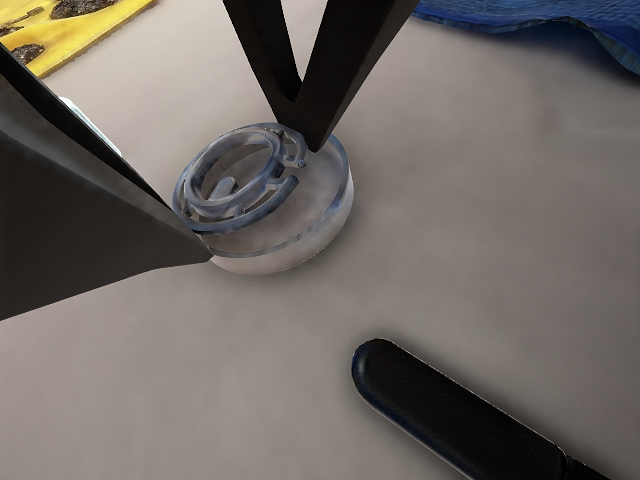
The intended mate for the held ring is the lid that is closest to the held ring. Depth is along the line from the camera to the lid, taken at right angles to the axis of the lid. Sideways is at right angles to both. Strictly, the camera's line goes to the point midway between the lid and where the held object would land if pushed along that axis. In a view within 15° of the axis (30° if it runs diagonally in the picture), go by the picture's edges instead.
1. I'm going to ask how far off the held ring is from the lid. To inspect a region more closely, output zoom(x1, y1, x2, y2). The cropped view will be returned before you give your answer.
zoom(70, 60, 390, 380)
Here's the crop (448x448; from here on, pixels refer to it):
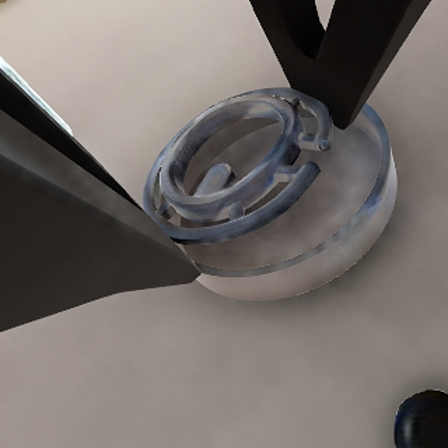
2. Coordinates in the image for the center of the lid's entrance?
(267, 170)
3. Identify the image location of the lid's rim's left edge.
(162, 228)
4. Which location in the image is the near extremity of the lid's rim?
(314, 248)
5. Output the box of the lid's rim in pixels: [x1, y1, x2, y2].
[159, 90, 382, 269]
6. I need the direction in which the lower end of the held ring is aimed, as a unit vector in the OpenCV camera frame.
[0.33, 0.60, 0.73]
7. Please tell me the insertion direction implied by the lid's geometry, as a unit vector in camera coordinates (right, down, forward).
[0.25, 0.55, 0.80]
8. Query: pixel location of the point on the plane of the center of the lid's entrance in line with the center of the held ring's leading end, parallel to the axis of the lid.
(249, 174)
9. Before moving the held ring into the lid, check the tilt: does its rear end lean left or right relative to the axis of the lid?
left
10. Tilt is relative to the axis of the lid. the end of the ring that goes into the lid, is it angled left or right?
right
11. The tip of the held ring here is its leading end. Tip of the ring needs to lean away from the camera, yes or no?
Yes
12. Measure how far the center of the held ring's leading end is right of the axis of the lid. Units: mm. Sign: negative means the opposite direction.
-3.4
